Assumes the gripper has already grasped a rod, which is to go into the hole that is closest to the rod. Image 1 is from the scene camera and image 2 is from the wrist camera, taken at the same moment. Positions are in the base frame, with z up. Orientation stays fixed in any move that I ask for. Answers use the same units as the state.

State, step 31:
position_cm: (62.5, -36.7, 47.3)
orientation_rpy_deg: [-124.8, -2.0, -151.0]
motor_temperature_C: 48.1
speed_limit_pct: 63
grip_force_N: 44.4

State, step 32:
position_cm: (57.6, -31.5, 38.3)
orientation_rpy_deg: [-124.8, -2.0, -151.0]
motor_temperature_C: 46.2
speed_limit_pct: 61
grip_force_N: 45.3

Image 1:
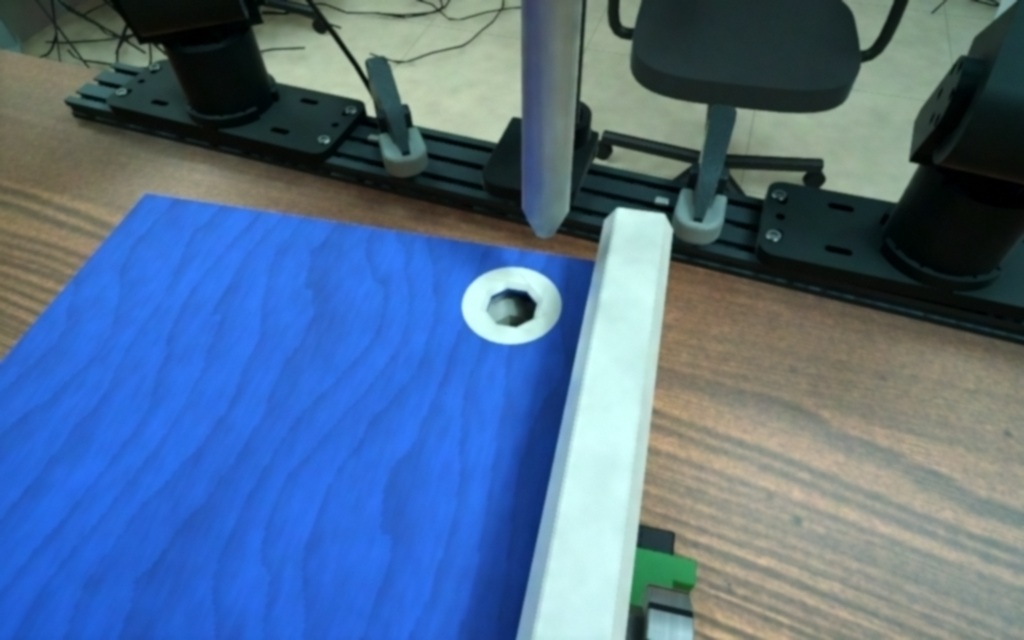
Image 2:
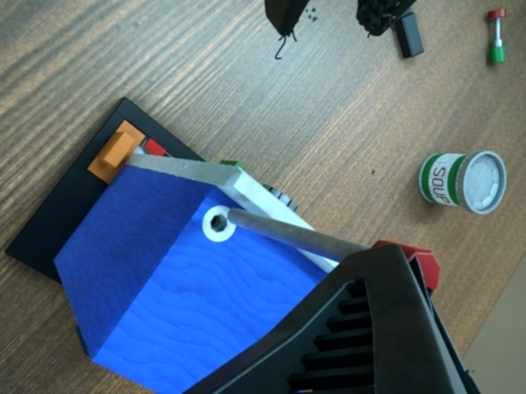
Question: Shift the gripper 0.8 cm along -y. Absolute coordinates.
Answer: (57.6, -32.3, 38.3)
